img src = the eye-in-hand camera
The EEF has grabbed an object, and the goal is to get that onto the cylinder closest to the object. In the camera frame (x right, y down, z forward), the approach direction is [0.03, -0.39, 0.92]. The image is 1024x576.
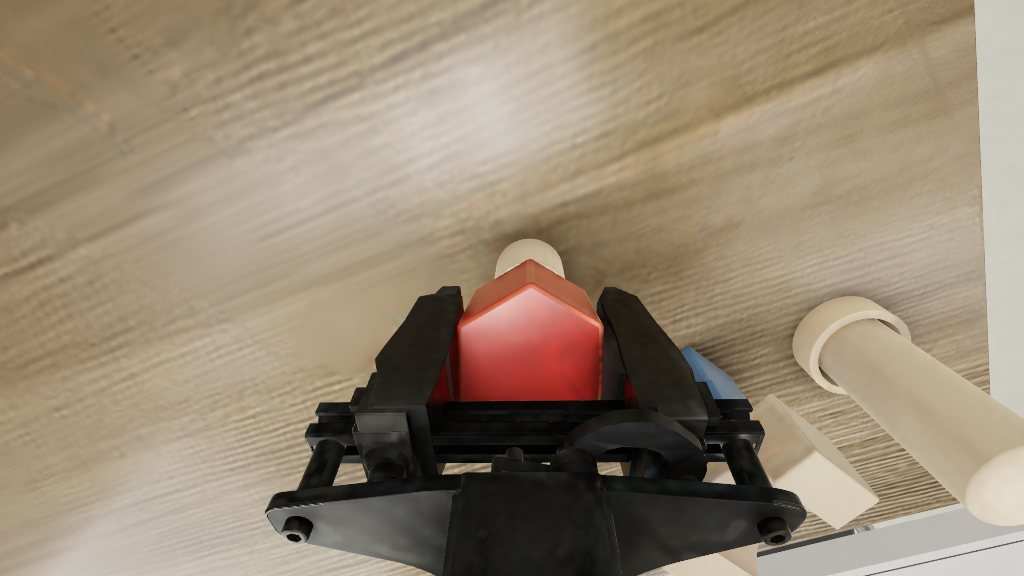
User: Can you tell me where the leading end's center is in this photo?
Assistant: [529, 322]
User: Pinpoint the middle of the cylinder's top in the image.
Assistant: [529, 298]
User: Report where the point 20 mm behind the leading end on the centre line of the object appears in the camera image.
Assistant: [530, 341]
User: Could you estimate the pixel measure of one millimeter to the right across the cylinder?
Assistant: 2.7
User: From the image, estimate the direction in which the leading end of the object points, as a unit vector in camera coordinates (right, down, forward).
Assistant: [0.03, -0.22, 0.98]
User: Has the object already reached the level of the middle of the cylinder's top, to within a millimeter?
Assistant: no
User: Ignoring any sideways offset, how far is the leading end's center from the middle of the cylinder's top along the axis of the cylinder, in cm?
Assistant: 1.66 cm
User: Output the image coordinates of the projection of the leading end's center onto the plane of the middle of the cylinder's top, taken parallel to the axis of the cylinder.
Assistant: [529, 302]
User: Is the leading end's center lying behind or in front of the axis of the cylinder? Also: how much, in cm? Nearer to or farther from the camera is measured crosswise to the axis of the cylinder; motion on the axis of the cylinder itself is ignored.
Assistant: 0.15 cm behind
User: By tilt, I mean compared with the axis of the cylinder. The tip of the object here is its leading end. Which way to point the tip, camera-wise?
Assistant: Toward the camera.
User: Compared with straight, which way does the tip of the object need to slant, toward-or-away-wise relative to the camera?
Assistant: Toward the camera
